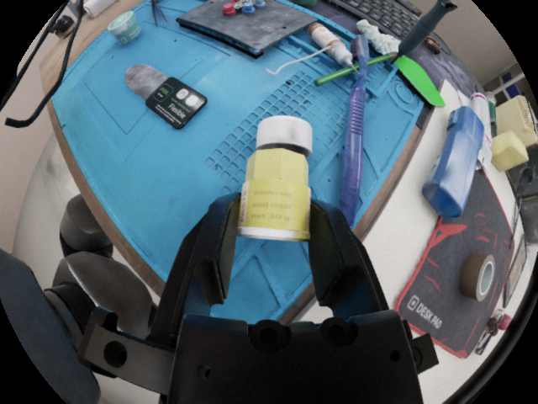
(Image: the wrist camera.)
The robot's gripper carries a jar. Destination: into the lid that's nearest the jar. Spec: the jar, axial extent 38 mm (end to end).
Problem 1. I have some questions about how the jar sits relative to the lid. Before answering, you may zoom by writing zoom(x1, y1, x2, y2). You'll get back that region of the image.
zoom(140, 40, 390, 290)
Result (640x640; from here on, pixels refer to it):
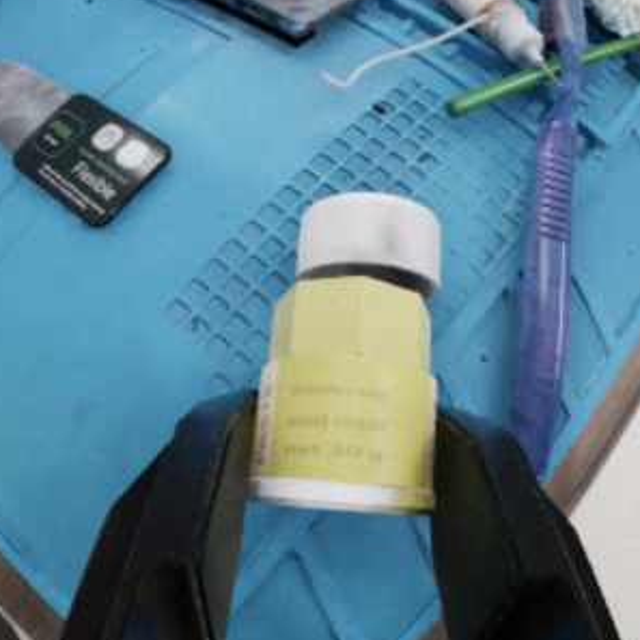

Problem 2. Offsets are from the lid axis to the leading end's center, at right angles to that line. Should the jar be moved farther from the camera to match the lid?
Yes

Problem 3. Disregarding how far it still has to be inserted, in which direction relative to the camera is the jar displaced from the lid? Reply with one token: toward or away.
toward

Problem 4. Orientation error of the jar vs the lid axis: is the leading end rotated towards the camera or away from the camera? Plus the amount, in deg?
7 degrees away

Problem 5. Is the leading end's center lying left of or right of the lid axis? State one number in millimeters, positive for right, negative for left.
-2.6

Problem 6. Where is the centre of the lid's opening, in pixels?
[367, 288]

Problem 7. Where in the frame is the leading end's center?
[353, 310]

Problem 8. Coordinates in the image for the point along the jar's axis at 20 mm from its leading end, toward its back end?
[346, 411]

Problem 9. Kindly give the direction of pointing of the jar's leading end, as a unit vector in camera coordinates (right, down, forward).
[0.08, -0.98, 0.19]

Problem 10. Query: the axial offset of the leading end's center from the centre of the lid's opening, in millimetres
11.6

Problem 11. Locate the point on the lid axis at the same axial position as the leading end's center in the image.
[364, 335]

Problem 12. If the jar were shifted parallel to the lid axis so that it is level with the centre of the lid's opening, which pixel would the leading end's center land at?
[357, 255]

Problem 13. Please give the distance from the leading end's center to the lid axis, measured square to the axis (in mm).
20.3
